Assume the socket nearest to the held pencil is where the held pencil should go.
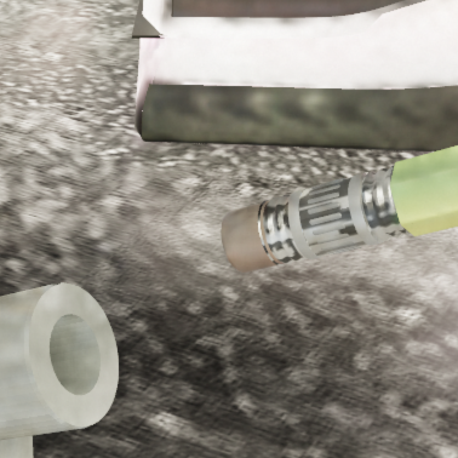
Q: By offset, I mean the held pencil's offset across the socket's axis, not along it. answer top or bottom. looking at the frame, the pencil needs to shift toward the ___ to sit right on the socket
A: bottom
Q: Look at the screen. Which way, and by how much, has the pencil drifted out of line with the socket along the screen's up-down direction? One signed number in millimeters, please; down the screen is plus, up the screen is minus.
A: -8.7 mm
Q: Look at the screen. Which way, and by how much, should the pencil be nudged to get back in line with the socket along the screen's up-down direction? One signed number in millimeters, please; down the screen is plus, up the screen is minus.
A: +8.7 mm
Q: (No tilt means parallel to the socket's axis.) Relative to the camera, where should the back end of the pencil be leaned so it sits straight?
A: Toward the camera
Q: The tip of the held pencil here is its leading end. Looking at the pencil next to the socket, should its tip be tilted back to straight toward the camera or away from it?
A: Its tip should be tilted back away from the camera.
